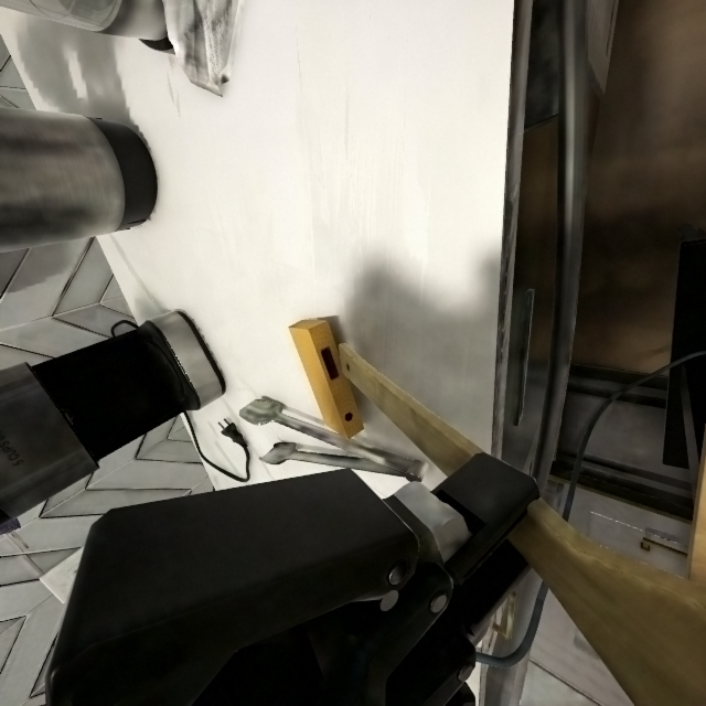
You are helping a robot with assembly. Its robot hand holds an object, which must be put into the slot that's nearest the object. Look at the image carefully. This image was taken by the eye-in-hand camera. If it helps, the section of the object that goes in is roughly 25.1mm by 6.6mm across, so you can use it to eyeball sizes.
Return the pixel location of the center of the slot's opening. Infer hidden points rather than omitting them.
(330, 363)
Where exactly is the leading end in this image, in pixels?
(343, 358)
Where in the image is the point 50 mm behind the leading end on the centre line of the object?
(366, 377)
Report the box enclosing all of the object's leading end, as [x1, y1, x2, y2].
[337, 342, 349, 373]
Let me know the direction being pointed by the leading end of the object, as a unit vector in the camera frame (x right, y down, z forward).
[-0.33, -0.25, 0.91]
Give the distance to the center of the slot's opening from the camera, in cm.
27.0 cm
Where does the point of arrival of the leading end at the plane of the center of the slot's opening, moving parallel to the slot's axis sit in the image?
(336, 356)
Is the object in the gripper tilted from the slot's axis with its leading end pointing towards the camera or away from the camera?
away
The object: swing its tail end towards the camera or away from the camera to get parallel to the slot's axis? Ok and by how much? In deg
away, 9.6°
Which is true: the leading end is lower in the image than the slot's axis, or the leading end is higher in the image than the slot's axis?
higher
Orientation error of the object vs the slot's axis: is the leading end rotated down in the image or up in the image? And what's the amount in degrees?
up, 10.8°
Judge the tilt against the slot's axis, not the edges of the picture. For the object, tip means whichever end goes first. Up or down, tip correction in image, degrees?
Down 10.8°
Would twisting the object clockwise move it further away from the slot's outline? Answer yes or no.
Yes
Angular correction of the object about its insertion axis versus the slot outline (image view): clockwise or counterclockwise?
counterclockwise
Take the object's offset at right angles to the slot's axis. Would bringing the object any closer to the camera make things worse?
No
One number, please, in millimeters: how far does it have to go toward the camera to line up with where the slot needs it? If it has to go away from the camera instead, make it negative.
+3.8 mm
